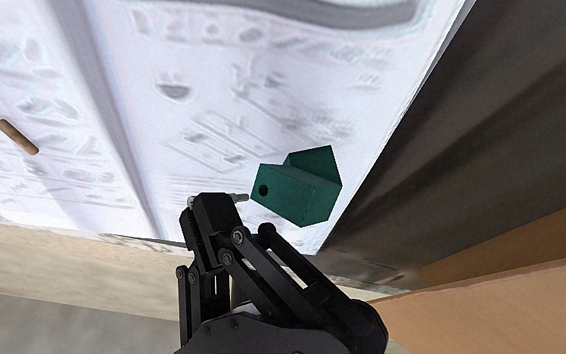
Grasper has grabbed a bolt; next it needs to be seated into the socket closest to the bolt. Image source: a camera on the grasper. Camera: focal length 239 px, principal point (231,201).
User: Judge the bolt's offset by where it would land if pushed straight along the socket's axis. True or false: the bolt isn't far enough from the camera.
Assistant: True

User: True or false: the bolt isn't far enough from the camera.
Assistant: True

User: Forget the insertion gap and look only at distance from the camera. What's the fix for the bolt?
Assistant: Move it away from the camera.

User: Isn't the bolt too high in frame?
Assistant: No

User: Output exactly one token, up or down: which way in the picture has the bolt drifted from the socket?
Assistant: down
